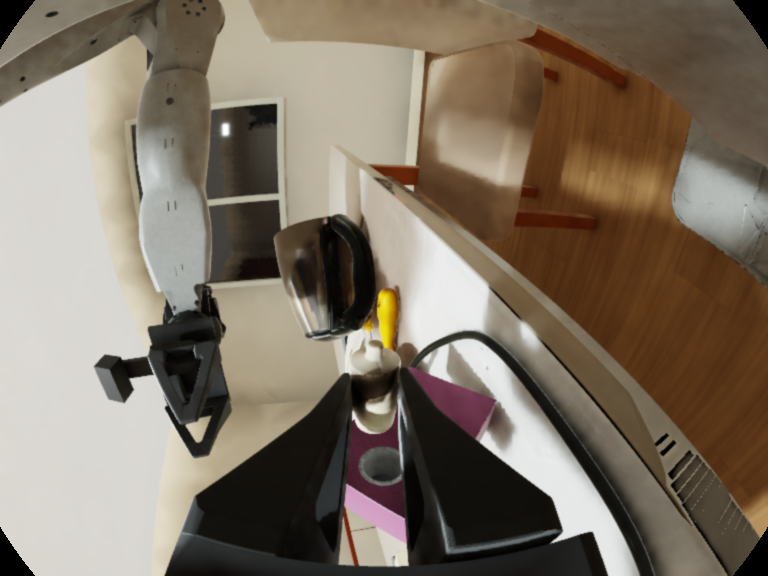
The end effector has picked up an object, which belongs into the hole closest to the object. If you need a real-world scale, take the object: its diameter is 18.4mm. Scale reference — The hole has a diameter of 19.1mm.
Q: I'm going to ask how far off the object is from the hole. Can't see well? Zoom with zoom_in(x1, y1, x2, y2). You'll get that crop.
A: zoom_in(280, 330, 490, 540)
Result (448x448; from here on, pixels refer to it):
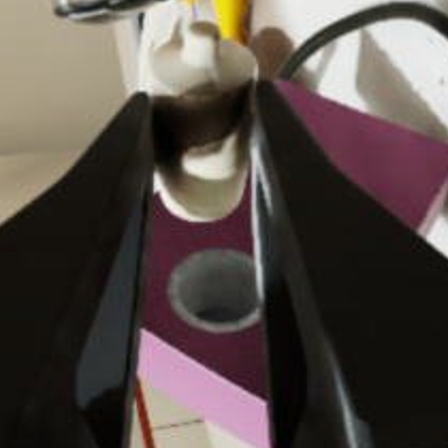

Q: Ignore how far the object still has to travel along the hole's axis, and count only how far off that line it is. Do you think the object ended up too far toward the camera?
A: No
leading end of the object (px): (201, 193)
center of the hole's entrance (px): (220, 288)
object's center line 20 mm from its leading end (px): (201, 117)
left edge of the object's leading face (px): (160, 192)
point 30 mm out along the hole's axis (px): (224, 202)
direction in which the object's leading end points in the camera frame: [-0.03, 0.92, 0.39]
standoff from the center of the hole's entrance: 30.4 mm
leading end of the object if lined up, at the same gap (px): (225, 201)
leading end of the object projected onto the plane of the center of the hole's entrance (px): (200, 281)
